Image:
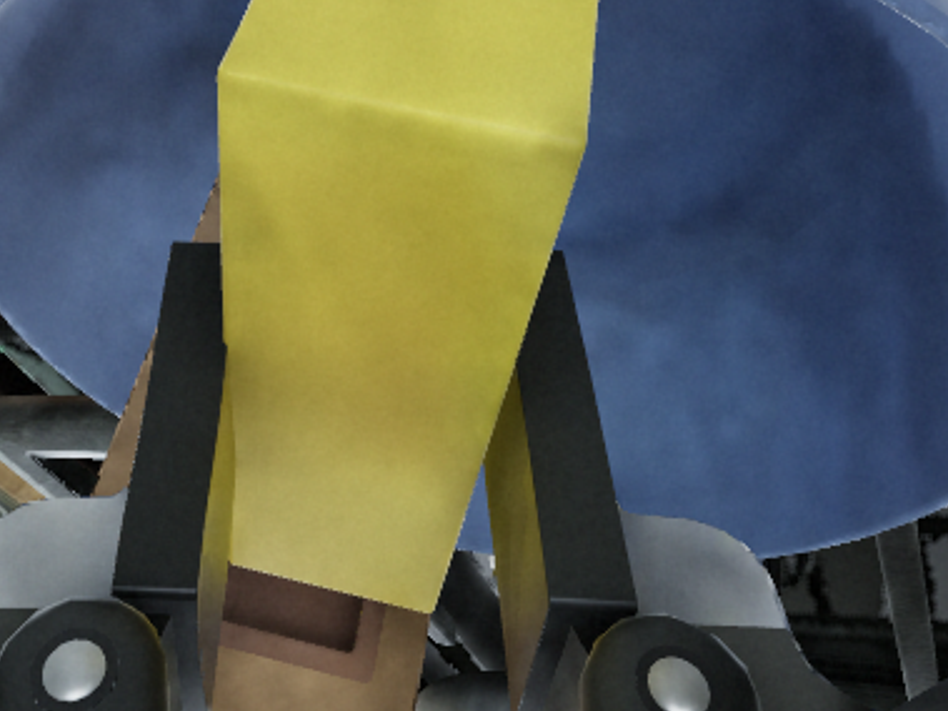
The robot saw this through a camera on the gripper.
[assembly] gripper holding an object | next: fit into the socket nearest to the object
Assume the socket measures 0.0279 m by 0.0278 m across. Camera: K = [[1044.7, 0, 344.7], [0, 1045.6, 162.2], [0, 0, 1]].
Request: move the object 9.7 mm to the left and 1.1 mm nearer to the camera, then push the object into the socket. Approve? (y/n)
No. Swing the object's rear end 5° nearer to the camera, pivoting on its leading end. Then make that move, and slide it straight in.
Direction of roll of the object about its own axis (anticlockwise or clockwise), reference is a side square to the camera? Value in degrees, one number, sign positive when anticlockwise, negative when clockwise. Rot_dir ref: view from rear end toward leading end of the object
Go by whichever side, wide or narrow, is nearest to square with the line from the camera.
-4
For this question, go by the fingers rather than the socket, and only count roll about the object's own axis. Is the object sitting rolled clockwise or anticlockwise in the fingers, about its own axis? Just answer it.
Clockwise
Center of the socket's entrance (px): (276, 523)
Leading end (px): (351, 494)
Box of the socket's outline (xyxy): [145, 410, 394, 654]
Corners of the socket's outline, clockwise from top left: (210, 410), (394, 454), (353, 654), (145, 600)
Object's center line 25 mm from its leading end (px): (367, 391)
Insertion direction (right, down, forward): [-0.06, 0.64, 0.77]
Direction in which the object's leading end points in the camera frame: [-0.07, 0.70, 0.71]
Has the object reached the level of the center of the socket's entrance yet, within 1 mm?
No
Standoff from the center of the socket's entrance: 9.7 mm
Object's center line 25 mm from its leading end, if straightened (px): (365, 407)
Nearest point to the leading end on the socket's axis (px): (277, 496)
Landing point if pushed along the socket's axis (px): (347, 522)
